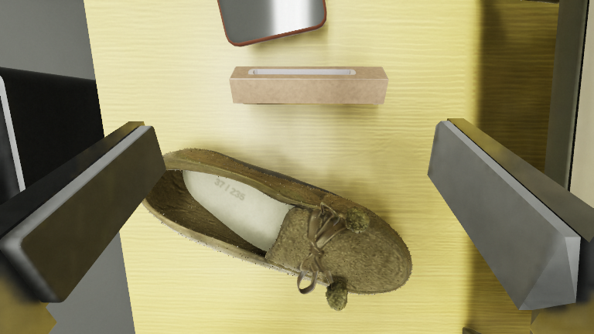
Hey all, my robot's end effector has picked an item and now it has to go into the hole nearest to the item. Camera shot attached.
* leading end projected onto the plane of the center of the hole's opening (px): (279,70)
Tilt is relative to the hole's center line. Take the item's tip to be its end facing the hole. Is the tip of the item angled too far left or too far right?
Too far right
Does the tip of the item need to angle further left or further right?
Further left
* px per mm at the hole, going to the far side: 0.5
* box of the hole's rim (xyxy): [252, 69, 351, 74]
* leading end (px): (278,38)
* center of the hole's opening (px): (301,71)
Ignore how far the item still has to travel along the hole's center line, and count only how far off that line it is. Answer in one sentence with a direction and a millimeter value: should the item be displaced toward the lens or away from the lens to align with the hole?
It should be displaced 2.9 mm toward the lens.
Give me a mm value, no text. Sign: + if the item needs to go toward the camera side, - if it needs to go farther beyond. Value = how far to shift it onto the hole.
2.9
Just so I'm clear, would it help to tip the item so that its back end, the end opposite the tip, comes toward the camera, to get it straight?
Yes
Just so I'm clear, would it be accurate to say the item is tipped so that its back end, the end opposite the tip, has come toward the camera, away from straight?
No
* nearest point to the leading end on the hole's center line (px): (301,39)
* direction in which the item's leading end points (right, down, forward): [0.19, 0.95, 0.25]
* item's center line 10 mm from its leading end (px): (275,23)
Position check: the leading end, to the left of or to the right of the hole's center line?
left
